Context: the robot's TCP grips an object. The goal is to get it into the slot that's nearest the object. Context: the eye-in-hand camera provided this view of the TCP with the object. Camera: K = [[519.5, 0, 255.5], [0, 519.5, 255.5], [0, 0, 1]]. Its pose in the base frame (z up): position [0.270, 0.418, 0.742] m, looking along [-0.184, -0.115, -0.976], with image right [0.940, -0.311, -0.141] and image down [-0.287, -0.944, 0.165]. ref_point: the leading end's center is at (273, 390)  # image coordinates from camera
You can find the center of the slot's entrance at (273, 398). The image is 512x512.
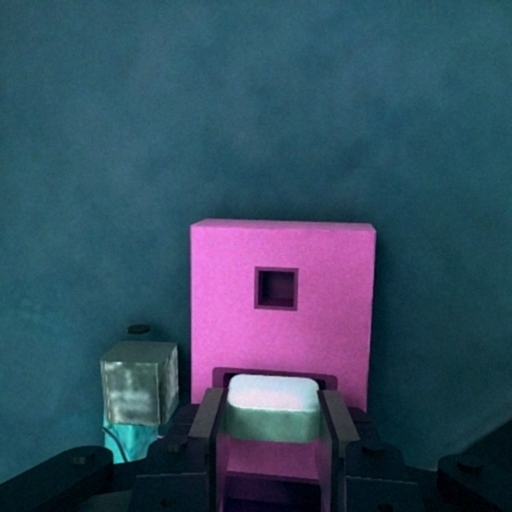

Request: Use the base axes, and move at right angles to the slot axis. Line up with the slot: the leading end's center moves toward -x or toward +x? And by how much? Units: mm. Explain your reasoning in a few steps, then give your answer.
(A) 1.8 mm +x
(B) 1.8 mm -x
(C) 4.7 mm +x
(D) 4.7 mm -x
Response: Move to the right ≈ 0.6 mm, along [0.85, -0.52, 0.00]
Move further from the camera ≈ 4.4 mm, along [-0.52, -0.85, 0.00]
x: 0.6 × 0.85 + 4.4 × -0.52 = -1.8 mm
=> B

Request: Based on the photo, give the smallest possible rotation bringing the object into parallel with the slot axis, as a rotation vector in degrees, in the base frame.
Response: [-2, -5, 0]

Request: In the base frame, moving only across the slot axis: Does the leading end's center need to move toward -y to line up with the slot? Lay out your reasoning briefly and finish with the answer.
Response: Move to the right ≈ 0.6 mm, along [0.85, -0.52, 0.00]
Move further from the camera ≈ 4.4 mm, along [-0.52, -0.85, 0.00]
y: 0.6 × -0.52 + 4.4 × -0.85 = -4.1 mm
=> yes

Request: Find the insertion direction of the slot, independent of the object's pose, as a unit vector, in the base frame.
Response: [0.00, 0.00, -1.00]

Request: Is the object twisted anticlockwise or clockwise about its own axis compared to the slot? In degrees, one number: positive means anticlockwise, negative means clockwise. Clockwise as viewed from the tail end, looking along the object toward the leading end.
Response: -1

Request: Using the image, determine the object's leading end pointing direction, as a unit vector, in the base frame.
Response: [-0.09, 0.03, -1.00]

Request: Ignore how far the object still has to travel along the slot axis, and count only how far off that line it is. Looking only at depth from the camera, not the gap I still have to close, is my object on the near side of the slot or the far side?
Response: It's on the near side.

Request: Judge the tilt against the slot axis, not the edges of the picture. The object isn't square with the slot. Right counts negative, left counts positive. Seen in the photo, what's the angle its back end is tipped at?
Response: -5°

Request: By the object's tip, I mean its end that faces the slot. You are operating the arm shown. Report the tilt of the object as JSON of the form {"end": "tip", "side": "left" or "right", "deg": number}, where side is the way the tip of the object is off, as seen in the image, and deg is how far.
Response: {"end": "tip", "side": "left", "deg": 5}

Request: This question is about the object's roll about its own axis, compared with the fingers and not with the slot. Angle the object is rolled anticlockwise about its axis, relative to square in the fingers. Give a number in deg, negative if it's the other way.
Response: -2

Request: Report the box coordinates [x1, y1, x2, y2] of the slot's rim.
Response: [223, 372, 326, 425]

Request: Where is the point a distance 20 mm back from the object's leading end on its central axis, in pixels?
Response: (272, 421)

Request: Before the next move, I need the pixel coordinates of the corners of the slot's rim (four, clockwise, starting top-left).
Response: (223, 372), (326, 379), (324, 425), (223, 417)

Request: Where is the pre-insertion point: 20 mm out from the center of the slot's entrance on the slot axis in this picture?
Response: (265, 429)

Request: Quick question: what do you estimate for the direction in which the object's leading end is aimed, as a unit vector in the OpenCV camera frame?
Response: [0.04, -0.17, 0.98]

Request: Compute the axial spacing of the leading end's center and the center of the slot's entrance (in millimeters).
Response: 3.6 mm

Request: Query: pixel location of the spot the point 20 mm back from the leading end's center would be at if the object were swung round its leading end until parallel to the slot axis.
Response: (265, 421)

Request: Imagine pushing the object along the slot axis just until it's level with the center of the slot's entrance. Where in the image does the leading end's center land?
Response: (274, 385)
